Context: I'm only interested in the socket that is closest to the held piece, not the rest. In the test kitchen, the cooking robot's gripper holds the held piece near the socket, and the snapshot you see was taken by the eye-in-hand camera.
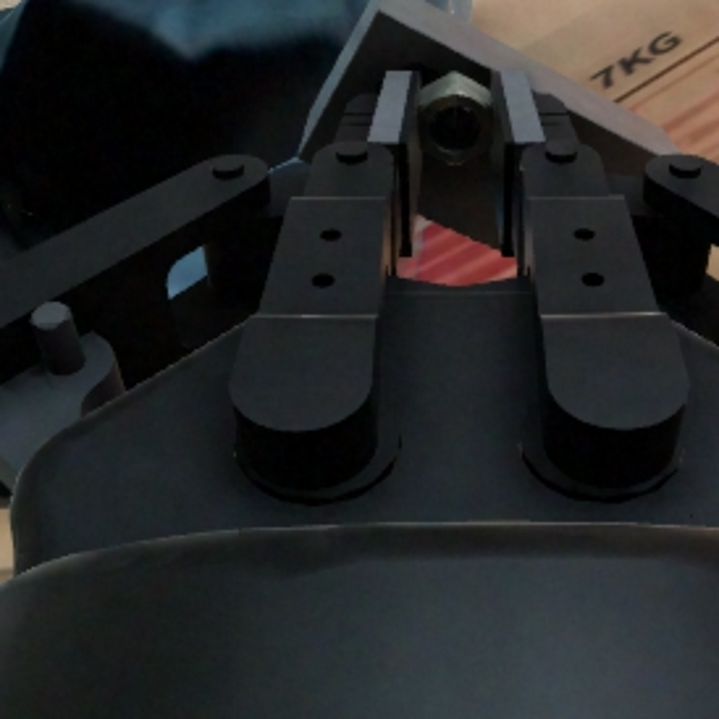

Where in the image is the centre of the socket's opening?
[416, 104]
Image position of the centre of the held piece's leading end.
[454, 108]
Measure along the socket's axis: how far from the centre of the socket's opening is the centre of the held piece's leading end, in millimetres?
3.1 mm
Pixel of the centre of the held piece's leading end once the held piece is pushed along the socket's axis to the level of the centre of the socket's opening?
[453, 102]
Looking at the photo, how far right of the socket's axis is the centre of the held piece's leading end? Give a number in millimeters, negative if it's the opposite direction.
+7.9
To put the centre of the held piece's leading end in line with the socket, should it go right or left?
left
